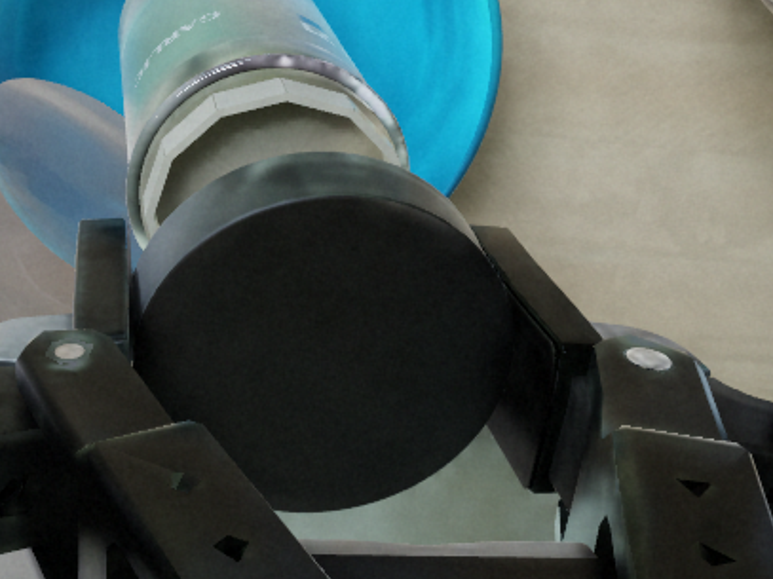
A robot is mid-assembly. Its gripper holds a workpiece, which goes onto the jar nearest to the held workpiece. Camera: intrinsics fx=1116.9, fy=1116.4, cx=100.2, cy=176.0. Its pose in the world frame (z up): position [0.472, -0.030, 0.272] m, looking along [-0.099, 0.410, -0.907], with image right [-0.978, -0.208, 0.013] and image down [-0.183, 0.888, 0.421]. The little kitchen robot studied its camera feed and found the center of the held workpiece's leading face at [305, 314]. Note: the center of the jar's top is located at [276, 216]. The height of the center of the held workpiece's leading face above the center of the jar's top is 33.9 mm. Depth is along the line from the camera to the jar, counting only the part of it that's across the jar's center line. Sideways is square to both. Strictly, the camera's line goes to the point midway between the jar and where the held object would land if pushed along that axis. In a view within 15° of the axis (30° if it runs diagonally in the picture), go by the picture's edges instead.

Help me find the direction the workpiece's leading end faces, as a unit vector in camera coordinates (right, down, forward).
[-0.01, -0.43, 0.90]
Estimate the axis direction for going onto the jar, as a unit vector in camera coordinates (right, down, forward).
[-0.01, -0.42, 0.91]
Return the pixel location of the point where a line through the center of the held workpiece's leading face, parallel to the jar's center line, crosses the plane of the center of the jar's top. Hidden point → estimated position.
[268, 206]
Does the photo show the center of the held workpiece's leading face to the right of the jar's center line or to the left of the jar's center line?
left
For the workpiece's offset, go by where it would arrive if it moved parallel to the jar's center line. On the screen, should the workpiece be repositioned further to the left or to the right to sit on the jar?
It should be repositioned further to the right.
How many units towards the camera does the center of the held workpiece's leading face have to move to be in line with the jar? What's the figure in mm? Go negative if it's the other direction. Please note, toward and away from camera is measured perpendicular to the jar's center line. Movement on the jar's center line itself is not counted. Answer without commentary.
-2.4
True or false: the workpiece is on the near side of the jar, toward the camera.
True
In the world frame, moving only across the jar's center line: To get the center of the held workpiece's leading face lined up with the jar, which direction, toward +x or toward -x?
-x
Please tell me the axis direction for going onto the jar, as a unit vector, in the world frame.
[0.00, 0.00, -1.00]
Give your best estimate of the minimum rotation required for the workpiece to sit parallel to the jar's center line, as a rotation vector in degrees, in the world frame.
[0, 0, 0]
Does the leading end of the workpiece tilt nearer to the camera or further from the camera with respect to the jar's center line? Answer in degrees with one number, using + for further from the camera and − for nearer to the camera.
-0.3
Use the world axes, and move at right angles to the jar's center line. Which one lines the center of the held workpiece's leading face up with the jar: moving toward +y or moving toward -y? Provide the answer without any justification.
+y
